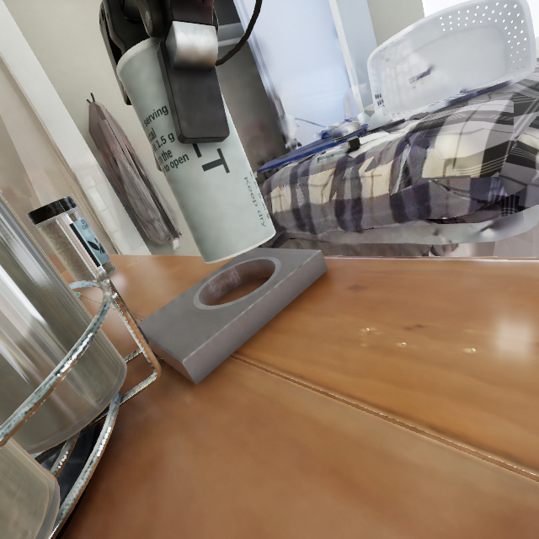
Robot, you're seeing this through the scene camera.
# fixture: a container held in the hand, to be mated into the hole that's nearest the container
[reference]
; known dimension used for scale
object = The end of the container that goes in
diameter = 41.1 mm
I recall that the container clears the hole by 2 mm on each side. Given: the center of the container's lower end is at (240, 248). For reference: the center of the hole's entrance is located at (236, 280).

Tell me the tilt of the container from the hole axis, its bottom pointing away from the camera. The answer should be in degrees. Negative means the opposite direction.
-9
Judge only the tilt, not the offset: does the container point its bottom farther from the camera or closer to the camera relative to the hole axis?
closer
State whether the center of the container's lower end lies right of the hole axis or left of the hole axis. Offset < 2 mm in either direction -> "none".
right
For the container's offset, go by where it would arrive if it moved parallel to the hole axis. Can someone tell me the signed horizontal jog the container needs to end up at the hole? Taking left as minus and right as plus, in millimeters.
-9 mm
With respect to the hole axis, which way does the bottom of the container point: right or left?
left
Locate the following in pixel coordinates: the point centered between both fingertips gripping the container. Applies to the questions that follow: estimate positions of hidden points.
(190, 159)
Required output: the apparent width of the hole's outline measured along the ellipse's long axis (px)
84 px
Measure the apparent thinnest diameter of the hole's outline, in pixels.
31 px
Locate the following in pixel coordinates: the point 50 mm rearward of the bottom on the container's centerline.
(201, 155)
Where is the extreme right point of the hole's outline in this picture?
(274, 262)
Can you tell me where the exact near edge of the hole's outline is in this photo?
(243, 296)
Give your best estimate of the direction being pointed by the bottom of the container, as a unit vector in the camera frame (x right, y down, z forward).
[0.37, 0.90, 0.23]
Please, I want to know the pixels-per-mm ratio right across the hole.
1.9
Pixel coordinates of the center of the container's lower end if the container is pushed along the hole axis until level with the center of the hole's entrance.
(251, 272)
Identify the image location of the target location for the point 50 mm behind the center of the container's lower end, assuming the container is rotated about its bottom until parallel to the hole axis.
(197, 155)
